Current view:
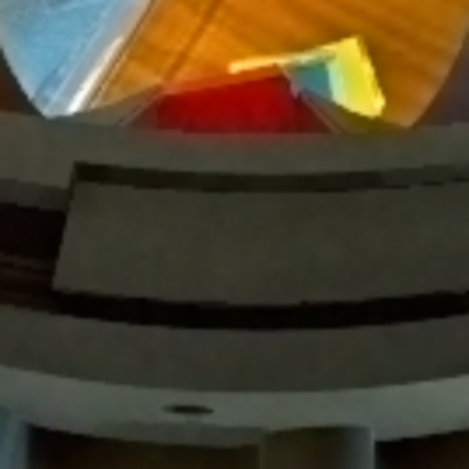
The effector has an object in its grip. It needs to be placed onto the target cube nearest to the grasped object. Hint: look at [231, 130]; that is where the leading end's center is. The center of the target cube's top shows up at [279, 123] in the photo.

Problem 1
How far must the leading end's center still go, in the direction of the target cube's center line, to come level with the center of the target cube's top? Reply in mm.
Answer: Unclear when looking along the axis: about 6 to 26 mm. A look from the side would help.
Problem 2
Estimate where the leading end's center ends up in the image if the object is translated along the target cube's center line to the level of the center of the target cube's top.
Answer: [244, 122]
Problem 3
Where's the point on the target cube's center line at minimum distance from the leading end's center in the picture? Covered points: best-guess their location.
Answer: [269, 132]
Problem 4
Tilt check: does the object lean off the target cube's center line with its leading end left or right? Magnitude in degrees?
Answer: Can't tell exactly from this view: somewhere between 39 deg left and 8 deg left. A closer look or another angle would help.
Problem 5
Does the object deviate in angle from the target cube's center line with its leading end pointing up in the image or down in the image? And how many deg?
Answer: Can't tell exactly from this view: somewhere between 24 deg up and 7 deg down. A closer look or another angle would help.
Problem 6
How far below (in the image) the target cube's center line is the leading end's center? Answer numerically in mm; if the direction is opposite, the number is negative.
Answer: -0.2
